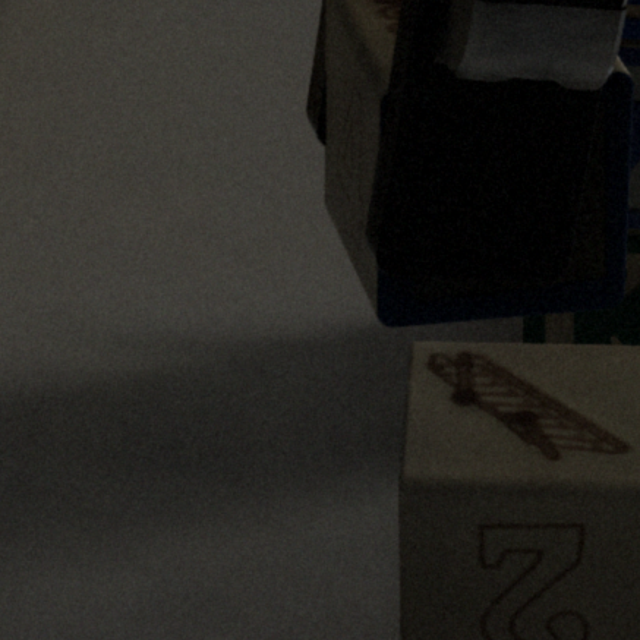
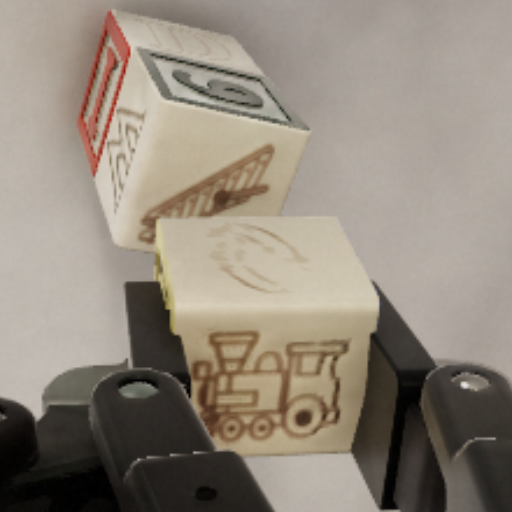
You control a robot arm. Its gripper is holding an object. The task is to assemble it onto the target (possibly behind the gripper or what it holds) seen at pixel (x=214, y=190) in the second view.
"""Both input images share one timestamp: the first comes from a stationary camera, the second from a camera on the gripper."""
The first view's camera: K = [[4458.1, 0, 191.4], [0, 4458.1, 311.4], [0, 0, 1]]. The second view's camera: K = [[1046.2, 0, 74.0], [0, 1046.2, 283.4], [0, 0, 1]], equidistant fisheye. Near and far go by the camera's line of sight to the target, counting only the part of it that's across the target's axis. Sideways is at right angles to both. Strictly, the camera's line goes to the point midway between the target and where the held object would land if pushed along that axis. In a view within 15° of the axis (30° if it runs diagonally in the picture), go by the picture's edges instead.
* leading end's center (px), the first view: (471, 261)
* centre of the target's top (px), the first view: (534, 409)
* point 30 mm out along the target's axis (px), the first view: (536, 191)
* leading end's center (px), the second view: (241, 288)
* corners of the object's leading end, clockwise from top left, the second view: (155, 214), (335, 212), (318, 356), (151, 360)
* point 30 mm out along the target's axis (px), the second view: (258, 276)
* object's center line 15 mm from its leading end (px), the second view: (256, 335)
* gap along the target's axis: 22 mm
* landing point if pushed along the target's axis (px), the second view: (211, 226)
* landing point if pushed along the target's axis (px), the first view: (471, 417)
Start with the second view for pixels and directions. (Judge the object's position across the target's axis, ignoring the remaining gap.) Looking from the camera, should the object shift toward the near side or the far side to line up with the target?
Near side
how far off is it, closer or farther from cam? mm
farther, 7 mm
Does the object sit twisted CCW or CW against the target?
It sits twisted 15° CCW.
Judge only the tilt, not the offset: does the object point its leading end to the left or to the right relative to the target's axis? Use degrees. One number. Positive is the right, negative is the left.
4
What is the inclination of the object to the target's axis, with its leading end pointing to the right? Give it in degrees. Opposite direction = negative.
4
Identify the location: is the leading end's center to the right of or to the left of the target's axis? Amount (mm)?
left, 3 mm
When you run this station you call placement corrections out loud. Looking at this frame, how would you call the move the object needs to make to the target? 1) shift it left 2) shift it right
2
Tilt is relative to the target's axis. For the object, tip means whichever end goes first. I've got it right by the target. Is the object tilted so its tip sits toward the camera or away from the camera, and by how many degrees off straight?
Tip away from the camera, 5°
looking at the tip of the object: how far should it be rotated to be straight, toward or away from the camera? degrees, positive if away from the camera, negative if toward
-5°
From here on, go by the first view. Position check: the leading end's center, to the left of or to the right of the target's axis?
left
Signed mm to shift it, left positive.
-7 mm
